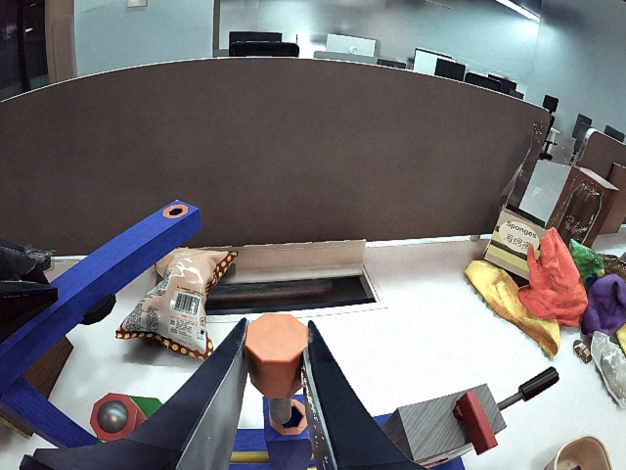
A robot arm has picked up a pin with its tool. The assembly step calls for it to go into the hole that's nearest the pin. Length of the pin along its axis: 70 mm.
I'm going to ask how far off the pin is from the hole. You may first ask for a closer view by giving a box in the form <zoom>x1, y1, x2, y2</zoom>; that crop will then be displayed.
<zoom>220, 370, 320, 470</zoom>
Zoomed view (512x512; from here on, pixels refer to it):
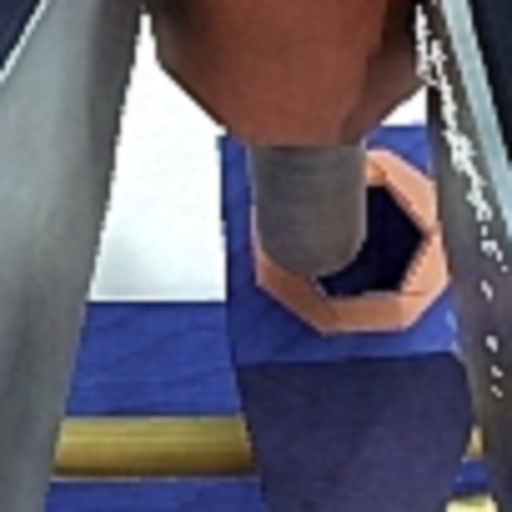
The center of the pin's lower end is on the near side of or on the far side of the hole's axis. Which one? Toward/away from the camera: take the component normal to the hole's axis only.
Near side
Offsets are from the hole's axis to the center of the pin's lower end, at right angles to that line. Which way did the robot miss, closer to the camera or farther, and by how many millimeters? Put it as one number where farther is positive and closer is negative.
-3 mm
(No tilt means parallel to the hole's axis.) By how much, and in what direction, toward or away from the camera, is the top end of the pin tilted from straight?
2° away from the camera
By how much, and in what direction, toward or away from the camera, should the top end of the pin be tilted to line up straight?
2° toward the camera
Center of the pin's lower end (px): (311, 248)
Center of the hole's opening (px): (355, 239)
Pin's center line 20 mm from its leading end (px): (306, 165)
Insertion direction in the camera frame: [-0.07, 0.81, 0.58]
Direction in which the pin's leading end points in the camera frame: [-0.06, 0.83, 0.55]
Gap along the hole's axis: 4 mm
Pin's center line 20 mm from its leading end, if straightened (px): (308, 172)
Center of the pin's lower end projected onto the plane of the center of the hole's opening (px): (312, 261)
